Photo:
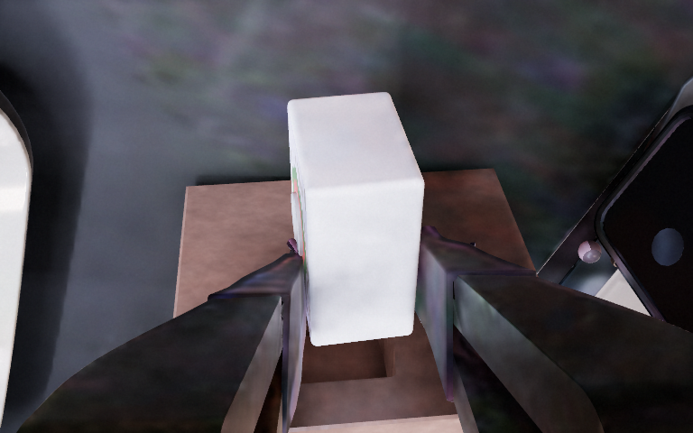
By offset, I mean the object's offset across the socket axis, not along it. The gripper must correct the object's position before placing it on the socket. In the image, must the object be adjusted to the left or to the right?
To the left
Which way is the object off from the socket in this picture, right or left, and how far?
Right, 2 mm
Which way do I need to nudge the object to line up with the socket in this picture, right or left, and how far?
Left, 2 mm
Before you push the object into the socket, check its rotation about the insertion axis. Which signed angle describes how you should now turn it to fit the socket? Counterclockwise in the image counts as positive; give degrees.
-4°
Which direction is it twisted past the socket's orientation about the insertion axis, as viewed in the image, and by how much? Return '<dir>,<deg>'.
counterclockwise,4
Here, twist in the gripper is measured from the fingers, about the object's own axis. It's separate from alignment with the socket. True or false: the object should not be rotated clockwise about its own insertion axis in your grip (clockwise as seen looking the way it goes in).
False
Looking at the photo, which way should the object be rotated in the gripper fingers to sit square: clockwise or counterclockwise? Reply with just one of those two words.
clockwise
